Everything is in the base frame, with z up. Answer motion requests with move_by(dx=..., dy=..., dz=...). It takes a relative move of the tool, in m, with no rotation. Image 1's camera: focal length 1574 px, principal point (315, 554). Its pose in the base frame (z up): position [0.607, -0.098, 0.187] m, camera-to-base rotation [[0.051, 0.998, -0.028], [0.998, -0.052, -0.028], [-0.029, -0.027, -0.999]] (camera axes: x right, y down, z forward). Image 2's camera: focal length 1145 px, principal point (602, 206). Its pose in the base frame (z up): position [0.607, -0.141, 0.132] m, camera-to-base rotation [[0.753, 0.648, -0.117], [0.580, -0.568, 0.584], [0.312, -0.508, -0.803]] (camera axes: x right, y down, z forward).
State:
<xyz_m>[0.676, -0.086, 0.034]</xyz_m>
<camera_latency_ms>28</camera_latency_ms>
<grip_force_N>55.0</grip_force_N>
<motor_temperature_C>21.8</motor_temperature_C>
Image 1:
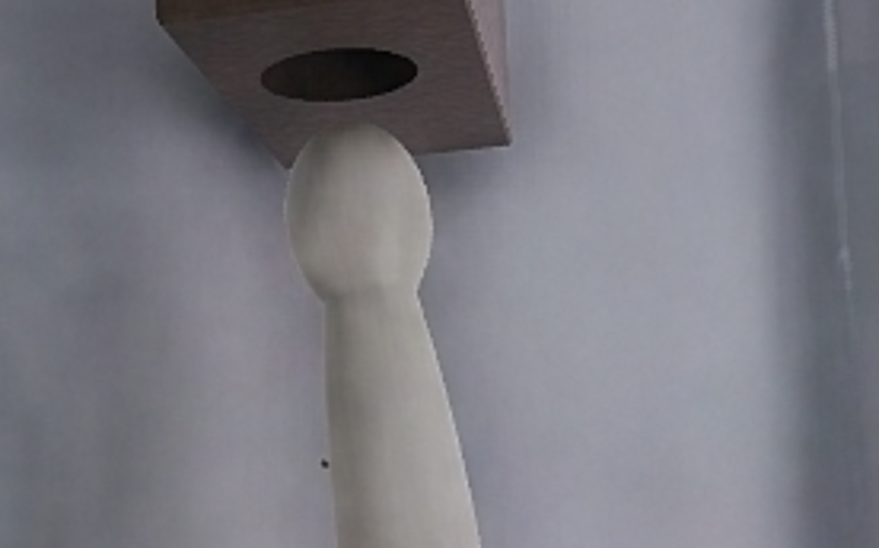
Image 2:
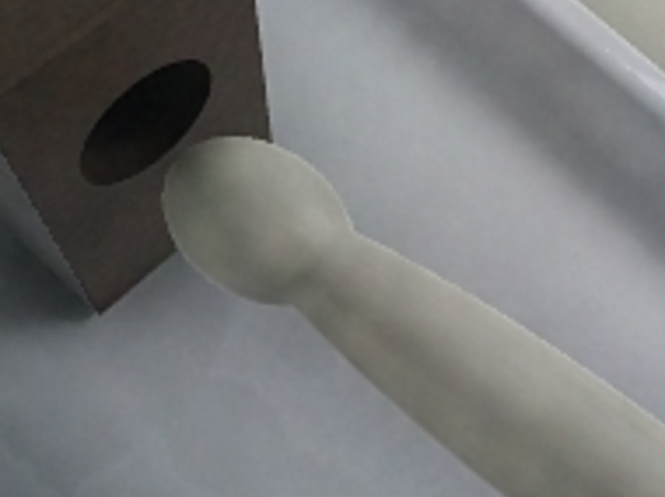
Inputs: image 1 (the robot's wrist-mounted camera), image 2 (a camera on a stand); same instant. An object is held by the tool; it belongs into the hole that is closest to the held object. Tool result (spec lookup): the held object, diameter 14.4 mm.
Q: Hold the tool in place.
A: move_by(dx=0.000, dy=0.000, dz=0.000)
